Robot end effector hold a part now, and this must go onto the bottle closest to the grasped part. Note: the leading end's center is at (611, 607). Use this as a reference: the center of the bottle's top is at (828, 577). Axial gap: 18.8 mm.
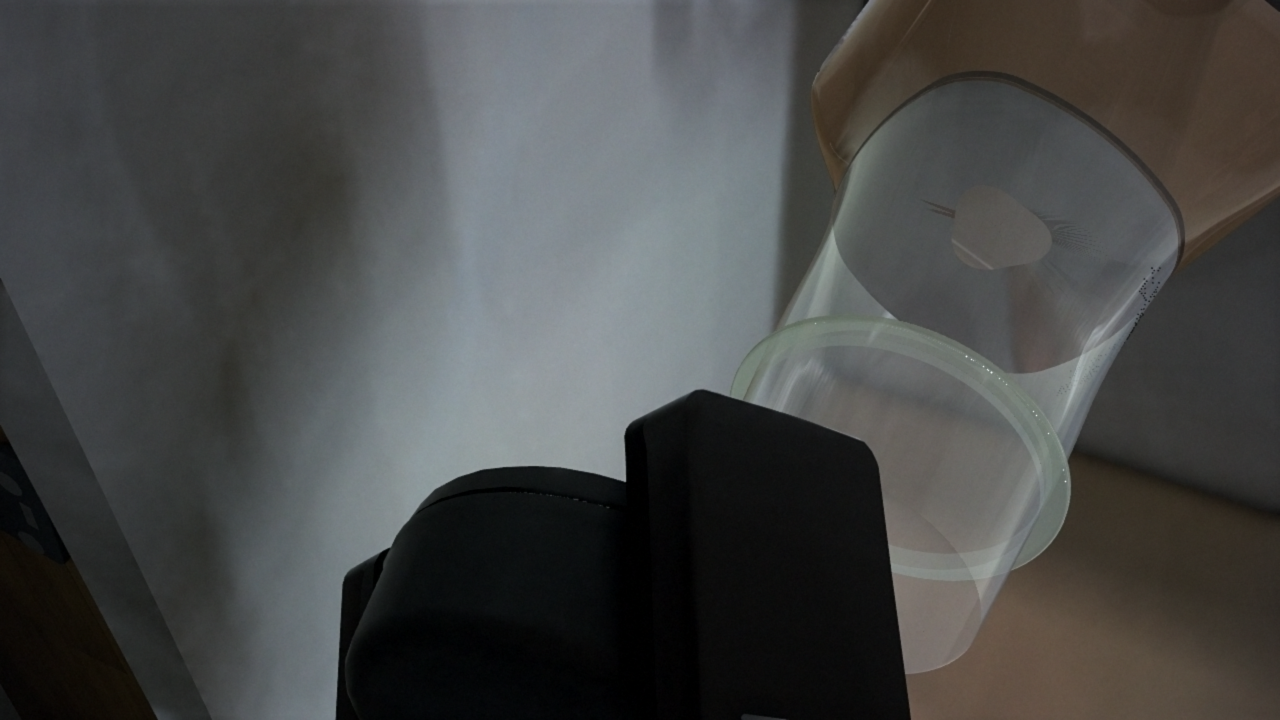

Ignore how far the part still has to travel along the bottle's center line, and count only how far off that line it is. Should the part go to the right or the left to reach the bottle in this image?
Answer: The right

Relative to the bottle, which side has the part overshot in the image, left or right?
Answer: Left

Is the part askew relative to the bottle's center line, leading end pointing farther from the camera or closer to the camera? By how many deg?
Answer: 0.0 deg

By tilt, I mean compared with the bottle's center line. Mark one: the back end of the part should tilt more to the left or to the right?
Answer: left

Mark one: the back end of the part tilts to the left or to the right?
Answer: right

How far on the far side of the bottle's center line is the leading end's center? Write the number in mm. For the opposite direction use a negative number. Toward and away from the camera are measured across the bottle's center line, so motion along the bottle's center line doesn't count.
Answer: -5.9

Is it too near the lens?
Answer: Yes
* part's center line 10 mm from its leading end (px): (574, 703)
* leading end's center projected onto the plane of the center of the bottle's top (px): (698, 465)
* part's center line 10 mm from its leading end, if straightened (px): (557, 695)
